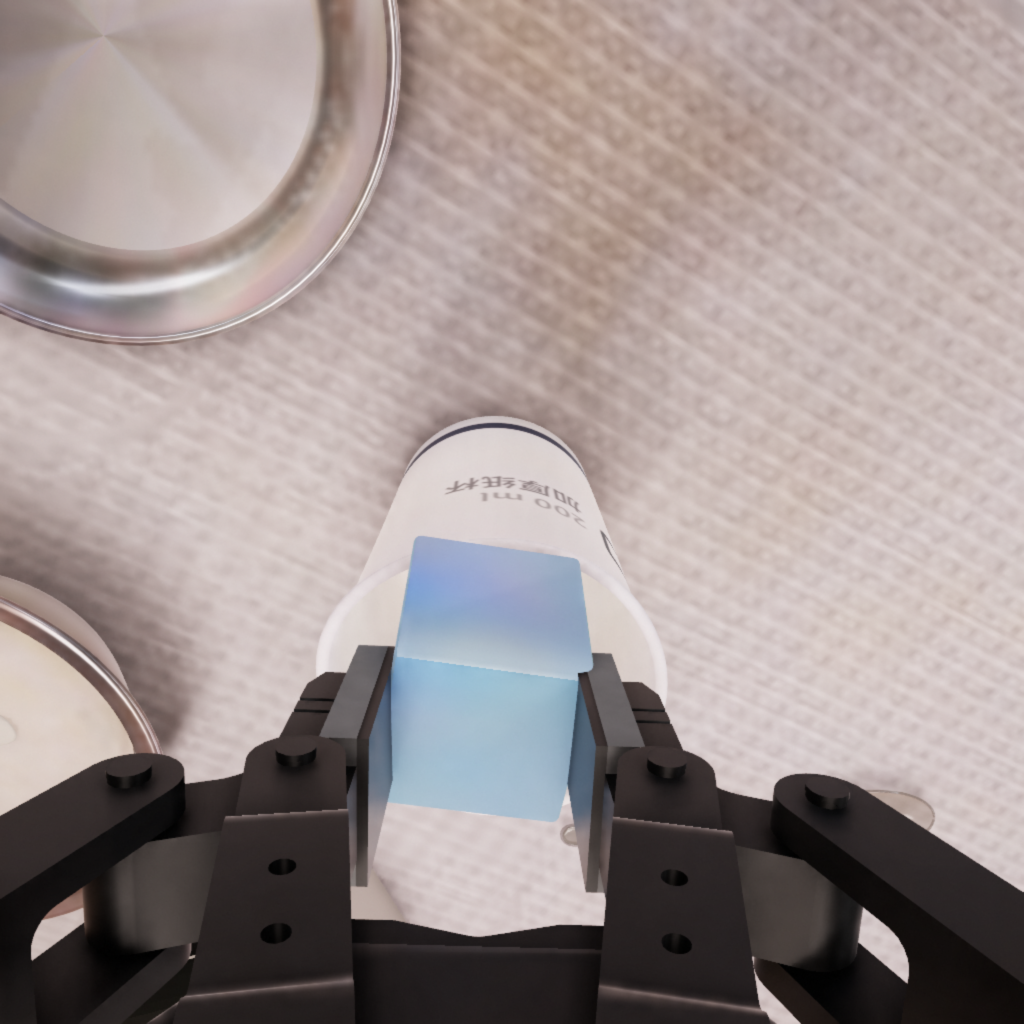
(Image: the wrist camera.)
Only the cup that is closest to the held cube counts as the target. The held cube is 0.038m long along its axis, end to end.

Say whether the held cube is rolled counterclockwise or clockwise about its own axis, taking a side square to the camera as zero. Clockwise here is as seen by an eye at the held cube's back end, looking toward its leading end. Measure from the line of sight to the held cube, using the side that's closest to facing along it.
clockwise

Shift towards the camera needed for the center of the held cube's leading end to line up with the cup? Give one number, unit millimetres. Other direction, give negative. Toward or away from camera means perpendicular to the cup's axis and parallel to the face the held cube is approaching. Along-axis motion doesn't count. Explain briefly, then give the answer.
Leading end at (485, 611), cup at (491, 690)
Gap along the axis ≈ 3.3 mm
Pushed straight in, it lands at (485, 602)
Its miss has a component of 88.0 px towards the camera
Scale that way ≈ 3.84 px/mm
Offset = 88.0 / 3.84 = 22.9 mm
So: -22.9

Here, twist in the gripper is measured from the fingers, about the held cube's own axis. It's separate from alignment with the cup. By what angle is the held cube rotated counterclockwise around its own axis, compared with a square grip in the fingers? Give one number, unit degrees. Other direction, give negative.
-7
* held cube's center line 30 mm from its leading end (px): (482, 712)
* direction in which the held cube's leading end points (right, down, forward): [-0.01, -0.48, 0.88]
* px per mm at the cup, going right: 4.6
